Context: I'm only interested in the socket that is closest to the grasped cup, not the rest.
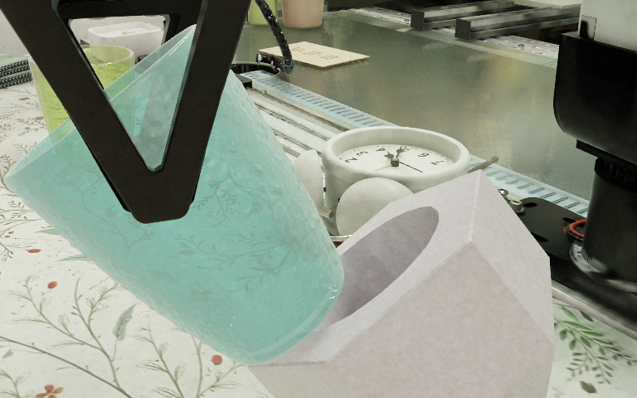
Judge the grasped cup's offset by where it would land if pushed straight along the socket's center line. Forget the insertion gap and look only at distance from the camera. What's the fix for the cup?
Move it away from the camera.
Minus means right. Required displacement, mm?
-32.4 mm
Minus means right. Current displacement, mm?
32.4 mm
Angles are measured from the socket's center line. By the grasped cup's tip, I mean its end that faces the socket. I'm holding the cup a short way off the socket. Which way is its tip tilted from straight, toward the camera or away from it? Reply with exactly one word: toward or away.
away
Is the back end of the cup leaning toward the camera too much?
Yes
